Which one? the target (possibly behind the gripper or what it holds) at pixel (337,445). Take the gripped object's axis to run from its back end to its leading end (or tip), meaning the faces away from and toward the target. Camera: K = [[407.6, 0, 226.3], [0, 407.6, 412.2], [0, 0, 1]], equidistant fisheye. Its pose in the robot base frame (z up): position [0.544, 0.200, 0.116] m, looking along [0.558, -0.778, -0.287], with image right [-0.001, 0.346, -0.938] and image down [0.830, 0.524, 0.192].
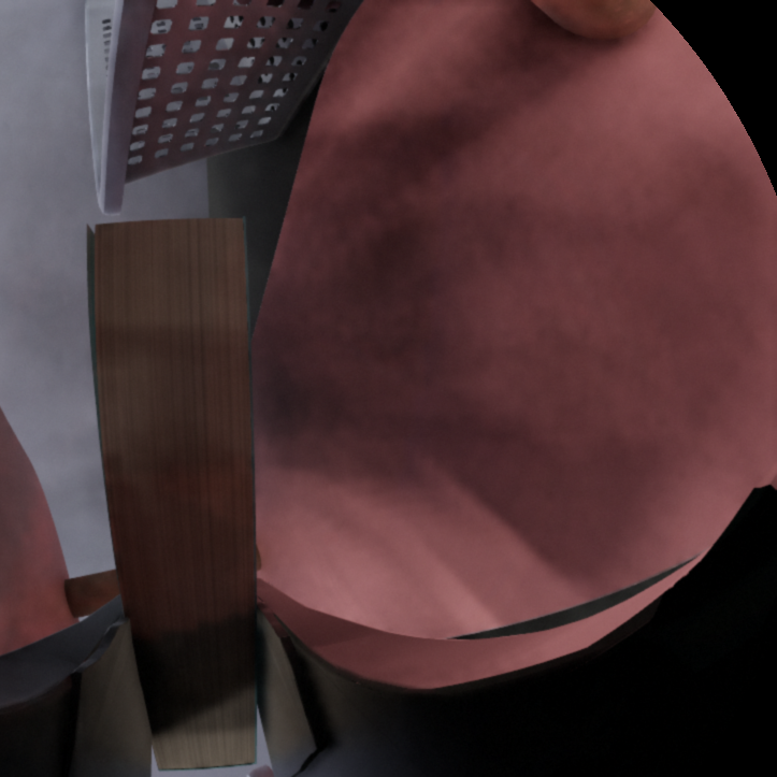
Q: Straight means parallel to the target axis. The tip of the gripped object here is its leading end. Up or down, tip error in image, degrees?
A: Down 10°
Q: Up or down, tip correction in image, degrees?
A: Up 10°
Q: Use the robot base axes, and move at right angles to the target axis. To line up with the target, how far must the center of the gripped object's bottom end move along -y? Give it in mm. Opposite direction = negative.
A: -17
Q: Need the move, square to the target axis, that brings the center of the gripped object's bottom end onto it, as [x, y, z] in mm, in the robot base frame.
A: [-3.0, 16.6, 0.0]
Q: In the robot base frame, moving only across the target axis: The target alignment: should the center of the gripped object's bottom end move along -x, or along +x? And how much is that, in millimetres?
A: 3 mm -x
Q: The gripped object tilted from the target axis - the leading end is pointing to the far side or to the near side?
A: near side
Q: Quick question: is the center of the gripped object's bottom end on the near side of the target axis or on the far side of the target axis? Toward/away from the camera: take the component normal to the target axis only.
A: far side
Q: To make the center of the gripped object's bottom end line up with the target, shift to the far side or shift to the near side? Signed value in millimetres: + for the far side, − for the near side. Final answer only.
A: -14
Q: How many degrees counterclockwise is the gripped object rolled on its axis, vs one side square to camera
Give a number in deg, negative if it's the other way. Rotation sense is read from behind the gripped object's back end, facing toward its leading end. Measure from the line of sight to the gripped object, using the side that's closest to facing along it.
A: -13
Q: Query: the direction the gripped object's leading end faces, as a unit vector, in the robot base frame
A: [0.01, 0.24, -0.97]
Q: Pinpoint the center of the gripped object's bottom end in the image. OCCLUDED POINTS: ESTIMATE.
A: [214, 454]
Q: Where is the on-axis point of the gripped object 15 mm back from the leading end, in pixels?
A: [178, 456]
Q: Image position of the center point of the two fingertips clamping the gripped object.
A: [191, 571]
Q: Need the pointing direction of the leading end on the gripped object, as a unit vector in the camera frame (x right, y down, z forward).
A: [0.99, -0.05, 0.10]
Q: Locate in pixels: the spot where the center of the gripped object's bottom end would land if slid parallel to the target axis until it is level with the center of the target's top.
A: [317, 429]
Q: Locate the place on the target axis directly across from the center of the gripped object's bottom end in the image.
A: [228, 474]
